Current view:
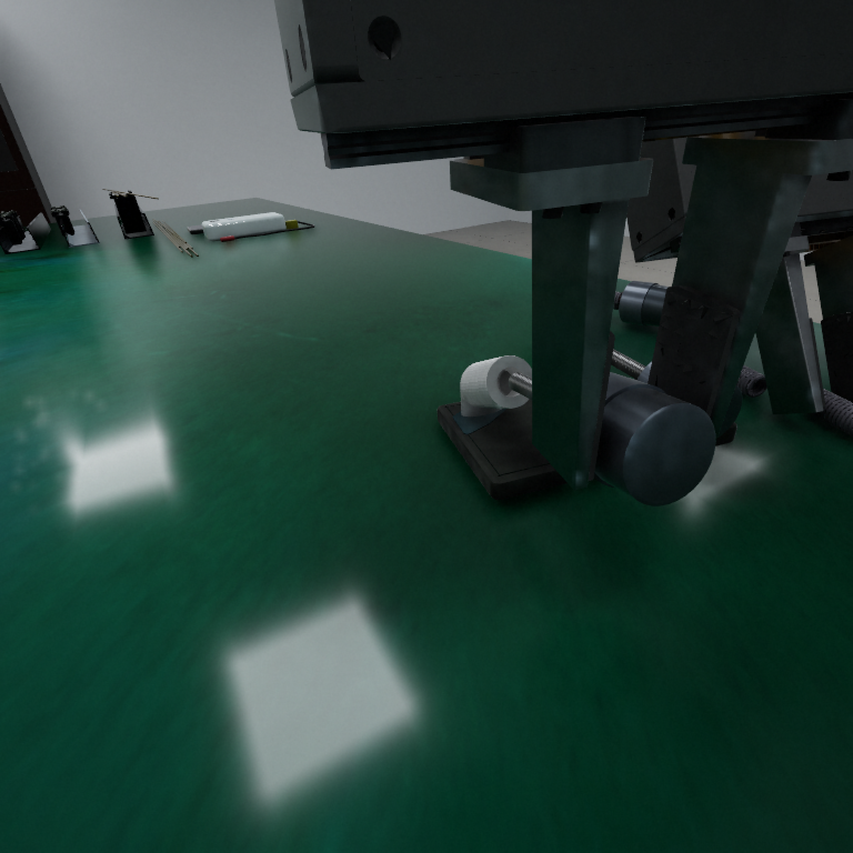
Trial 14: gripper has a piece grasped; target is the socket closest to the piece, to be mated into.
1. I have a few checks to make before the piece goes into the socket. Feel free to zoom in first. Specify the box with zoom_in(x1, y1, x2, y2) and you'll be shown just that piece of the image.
zoom_in(440, 320, 560, 440)
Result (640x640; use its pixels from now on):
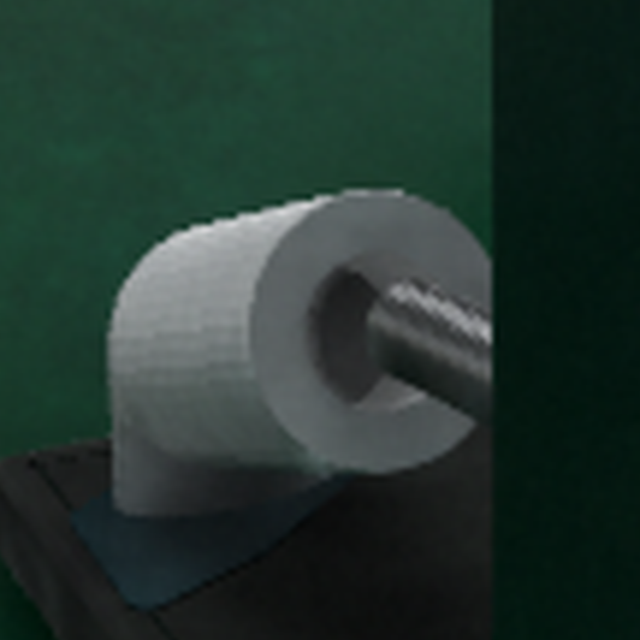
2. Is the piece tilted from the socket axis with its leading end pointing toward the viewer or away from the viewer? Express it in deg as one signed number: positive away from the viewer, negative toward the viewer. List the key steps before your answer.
Leading end at (410, 329)
10 mm back along its center line: (467, 356)
If it were straight, that would be at (463, 323)
The difference has a component of 2.9 px away from the viewer
At about 11.95 px/mm, that's 2.9 / 11.95 = 0.2 mm
Its back end leans asin(0.2 / 10) = 1° that way, so its leading end points toward the viewer
Answer: -1
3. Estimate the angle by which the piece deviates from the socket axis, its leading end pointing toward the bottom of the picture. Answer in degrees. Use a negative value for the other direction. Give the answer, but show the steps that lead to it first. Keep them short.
Leading end at (410, 329)
10 mm back along its center line: (467, 356)
If it were straight, that would be at (463, 323)
The difference has a component of 33.2 px toward the bottom of the picture
At about 12.95 px/mm, that's 33.2 / 12.95 = 2.6 mm
Its back end leans asin(2.6 / 10) = 15° that way, so its leading end points toward the top of the picture
Answer: -15
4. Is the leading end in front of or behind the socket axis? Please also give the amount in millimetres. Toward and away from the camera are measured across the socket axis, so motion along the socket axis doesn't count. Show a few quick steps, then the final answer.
Leading end at (410, 329), socket at (380, 331)
Gap along the axis ≈ 6.1 mm
Pushed straight in, it lands at (379, 331)
Its miss has a component of 0.4 px toward the viewer
Scale that way ≈ 11.2 px/mm
Offset = 0.4 / 11.2 = 0.0 mm
Answer: 0.0 mm
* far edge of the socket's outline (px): (454, 324)
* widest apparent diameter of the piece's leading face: 101 px
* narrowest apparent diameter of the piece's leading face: 86 px
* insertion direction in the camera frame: [-0.24, -0.05, 0.97]
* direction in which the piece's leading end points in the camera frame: [-0.28, -0.30, 0.91]
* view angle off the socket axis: 23 deg
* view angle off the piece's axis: 29 deg
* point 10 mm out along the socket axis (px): (430, 327)
